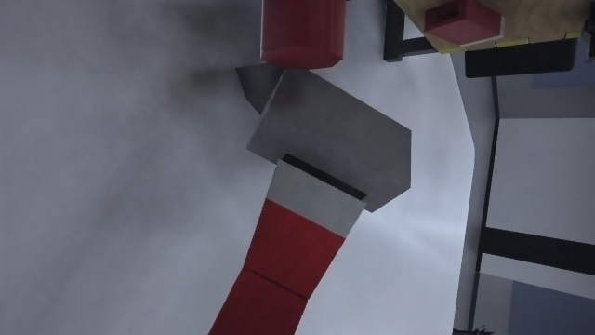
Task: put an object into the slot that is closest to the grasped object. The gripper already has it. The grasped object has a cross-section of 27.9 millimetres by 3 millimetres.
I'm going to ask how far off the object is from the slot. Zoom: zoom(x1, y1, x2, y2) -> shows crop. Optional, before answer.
zoom(150, 35, 450, 335)
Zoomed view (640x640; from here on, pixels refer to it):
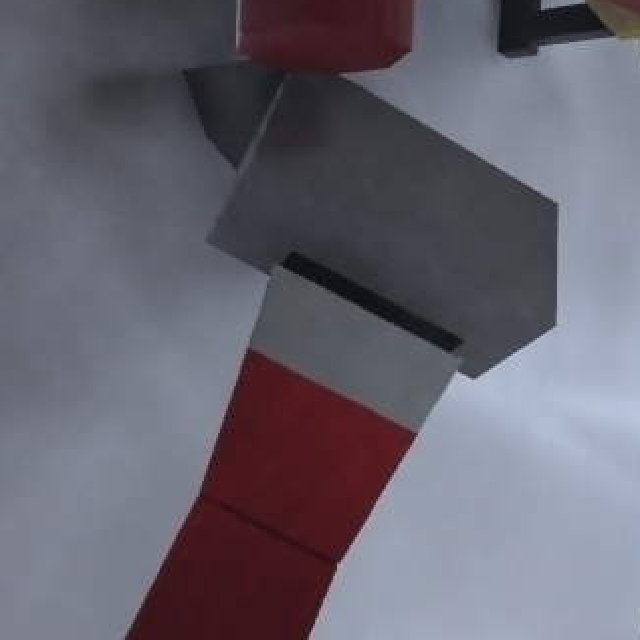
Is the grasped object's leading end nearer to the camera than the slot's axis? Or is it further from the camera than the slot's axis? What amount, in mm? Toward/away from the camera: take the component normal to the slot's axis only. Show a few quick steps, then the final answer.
Leading end at (366, 314), slot at (373, 304)
Gap along the axis ≈ 7.4 mm
Pushed straight in, it lands at (376, 273)
Its miss has a component of 30.9 px nearer to the camera
Scale that way ≈ 4.43 px/mm
Offset = 30.9 / 4.43 = 7.0 mm
Answer: 7.0 mm nearer
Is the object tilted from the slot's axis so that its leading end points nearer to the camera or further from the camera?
nearer
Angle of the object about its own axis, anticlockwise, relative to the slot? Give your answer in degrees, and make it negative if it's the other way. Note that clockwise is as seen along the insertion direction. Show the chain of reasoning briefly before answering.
Across its leading end, its midline runs from (274, 266) to (459, 361)
Matched to the slot, that would run from (278, 260) to (451, 365)
So it's rolled about 10° anticlockwise
Answer: 10
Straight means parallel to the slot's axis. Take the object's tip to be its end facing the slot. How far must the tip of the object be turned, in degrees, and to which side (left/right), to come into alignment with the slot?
11 degrees, left
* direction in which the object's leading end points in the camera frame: [0.42, -0.81, 0.41]
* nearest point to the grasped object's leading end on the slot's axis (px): (364, 344)
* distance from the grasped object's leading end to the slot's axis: 7.0 mm
